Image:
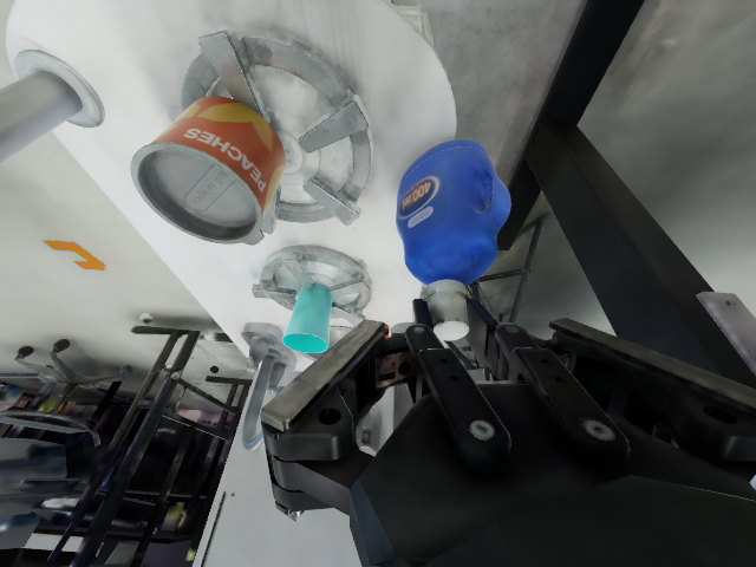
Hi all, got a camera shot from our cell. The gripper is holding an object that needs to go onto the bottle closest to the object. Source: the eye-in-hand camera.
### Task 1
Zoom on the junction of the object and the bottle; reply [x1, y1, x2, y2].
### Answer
[380, 240, 500, 360]
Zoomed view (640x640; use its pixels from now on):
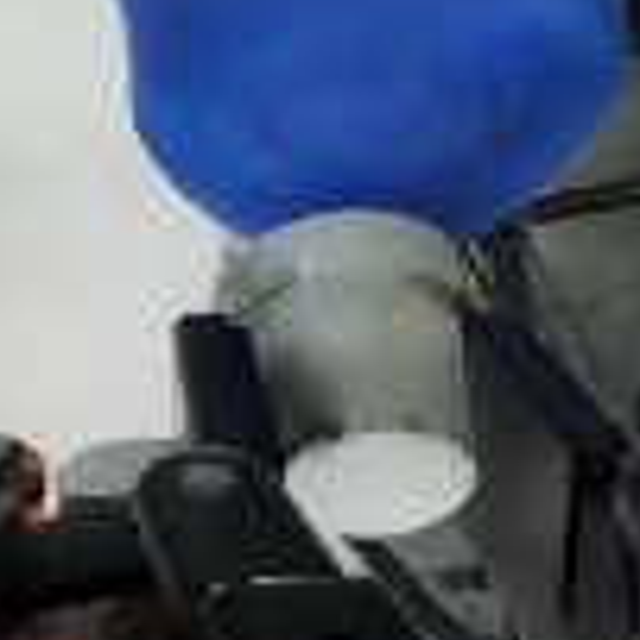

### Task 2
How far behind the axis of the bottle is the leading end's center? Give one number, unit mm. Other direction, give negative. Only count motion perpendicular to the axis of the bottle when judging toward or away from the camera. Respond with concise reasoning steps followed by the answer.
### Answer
Leading end at [342, 287], bottle at [406, 220]
Gap along the axis ≈ 4.2 mm
Pushed straight on, it lands at [339, 255]
Its miss has a component of 28.5 px away from the viewer
Scale that way ≈ 5.6 px/mm
Offset = 28.5 / 5.6 = 5.1 mm
Answer: 5.1

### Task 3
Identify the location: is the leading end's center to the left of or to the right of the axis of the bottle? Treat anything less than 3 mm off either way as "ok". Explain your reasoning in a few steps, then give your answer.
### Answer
Leading end at [342, 287], bottle at [406, 220]
Gap along the axis ≈ 4.2 mm
Pushed straight on, it lands at [339, 255]
Its miss has a component of 71.2 px to the left
Scale that way ≈ 9.75 px/mm
Offset = 71.2 / 9.75 = 7.3 mm
Answer: left

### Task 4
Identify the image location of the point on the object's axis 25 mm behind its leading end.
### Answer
[375, 488]

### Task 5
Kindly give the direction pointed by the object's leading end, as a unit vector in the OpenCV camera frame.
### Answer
[0.03, -0.75, 0.66]

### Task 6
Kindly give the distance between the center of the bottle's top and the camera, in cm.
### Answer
16.7 cm

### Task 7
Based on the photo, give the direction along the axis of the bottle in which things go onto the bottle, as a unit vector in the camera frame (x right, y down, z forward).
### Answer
[0.06, -0.80, 0.60]

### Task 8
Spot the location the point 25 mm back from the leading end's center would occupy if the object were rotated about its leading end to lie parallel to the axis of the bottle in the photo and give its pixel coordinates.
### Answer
[363, 498]

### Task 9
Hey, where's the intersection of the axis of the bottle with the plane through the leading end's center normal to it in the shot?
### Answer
[411, 252]
